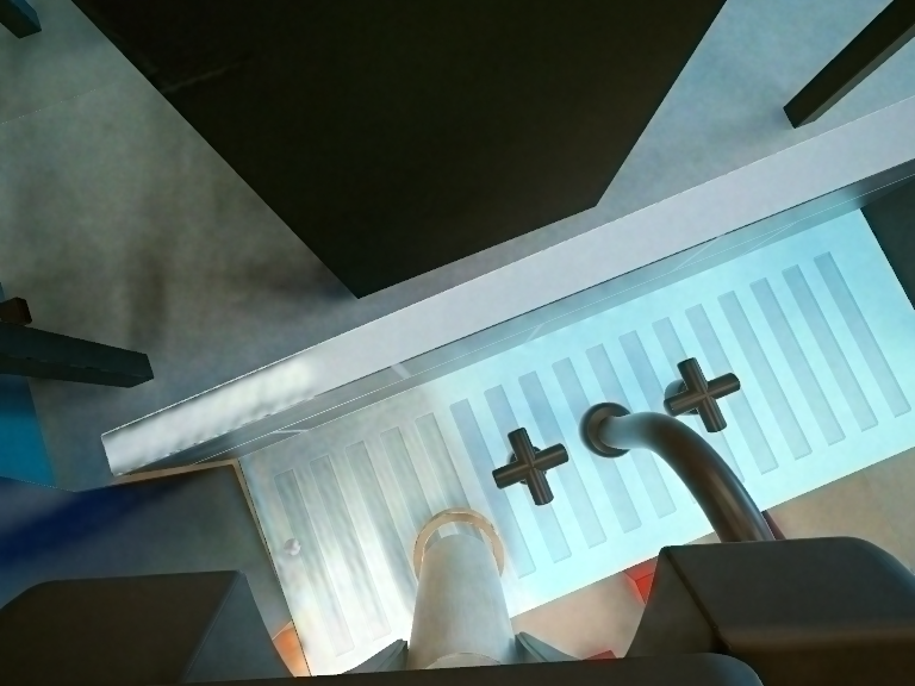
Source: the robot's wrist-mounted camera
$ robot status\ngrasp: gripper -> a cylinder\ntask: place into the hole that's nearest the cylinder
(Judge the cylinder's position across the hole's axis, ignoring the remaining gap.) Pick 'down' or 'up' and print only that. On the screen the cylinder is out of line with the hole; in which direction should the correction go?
down

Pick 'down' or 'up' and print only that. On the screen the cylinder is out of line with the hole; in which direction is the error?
up

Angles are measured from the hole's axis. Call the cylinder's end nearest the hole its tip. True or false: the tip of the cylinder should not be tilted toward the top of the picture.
True

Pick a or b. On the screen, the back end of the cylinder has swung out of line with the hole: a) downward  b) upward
a

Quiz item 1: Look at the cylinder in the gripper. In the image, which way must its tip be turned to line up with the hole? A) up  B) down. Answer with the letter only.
B
